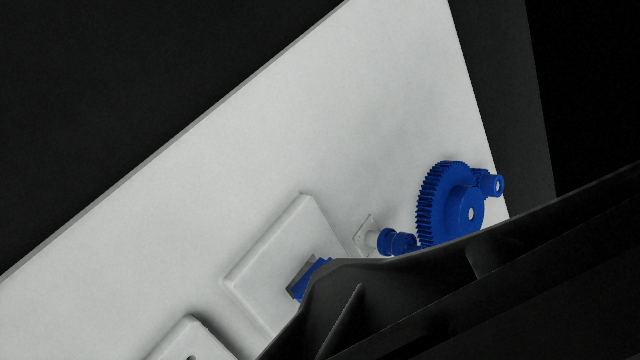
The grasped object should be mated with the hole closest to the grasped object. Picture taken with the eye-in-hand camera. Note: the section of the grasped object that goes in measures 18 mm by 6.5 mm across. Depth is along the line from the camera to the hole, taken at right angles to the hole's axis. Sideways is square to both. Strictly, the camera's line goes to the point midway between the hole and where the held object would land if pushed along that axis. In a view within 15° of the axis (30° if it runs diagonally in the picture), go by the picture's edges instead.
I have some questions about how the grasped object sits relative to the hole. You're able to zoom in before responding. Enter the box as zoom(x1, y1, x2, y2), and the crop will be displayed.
zoom(260, 230, 360, 330)
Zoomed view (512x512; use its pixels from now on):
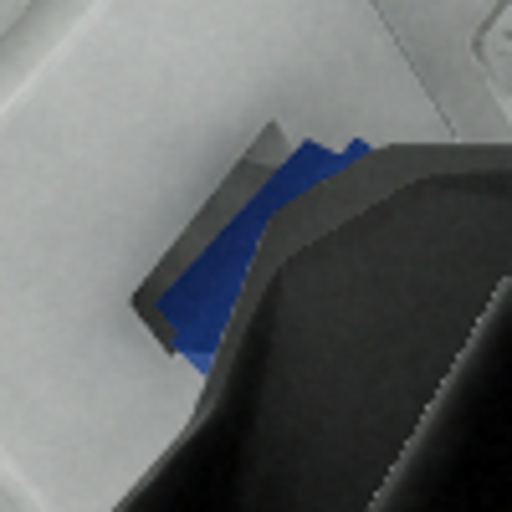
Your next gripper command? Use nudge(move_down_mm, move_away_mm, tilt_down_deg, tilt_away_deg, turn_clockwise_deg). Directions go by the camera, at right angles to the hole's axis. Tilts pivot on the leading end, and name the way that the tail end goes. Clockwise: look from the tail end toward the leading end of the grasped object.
nudge(0.1, 0.3, -6, 20, 3)
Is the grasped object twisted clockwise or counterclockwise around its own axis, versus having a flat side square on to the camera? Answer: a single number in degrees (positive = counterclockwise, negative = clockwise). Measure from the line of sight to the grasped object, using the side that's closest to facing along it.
-11
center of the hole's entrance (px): [224, 236]
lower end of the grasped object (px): [256, 247]
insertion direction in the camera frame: [-0.69, -0.08, 0.72]
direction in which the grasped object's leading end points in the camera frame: [-0.39, -0.03, 0.92]
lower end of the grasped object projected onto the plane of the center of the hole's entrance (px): [222, 234]
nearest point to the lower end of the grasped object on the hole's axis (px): [258, 249]
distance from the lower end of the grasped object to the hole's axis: 0.3 mm
